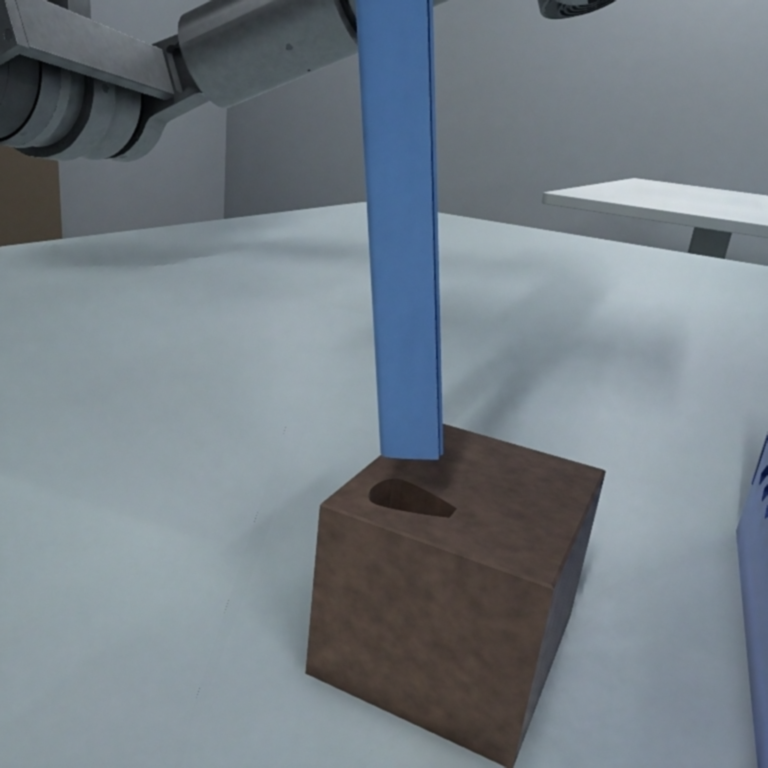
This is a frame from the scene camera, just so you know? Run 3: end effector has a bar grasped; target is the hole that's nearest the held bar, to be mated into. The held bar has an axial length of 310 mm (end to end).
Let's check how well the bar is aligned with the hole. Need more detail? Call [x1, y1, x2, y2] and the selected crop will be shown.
[280, 290, 550, 560]
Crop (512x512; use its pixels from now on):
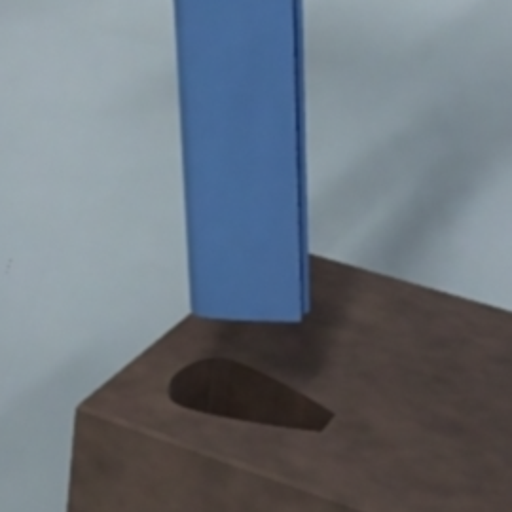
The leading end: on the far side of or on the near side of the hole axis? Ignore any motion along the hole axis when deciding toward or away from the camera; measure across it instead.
Far side
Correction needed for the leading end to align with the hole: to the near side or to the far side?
Near side
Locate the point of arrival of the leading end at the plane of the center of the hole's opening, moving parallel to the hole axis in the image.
[238, 388]
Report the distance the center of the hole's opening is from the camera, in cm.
14.6 cm
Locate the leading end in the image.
[248, 307]
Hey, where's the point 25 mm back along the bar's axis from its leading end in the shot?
[239, 79]
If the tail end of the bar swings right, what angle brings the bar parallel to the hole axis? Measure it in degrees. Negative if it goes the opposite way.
9
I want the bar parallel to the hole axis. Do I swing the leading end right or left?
Left
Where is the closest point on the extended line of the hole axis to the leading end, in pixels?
[262, 316]
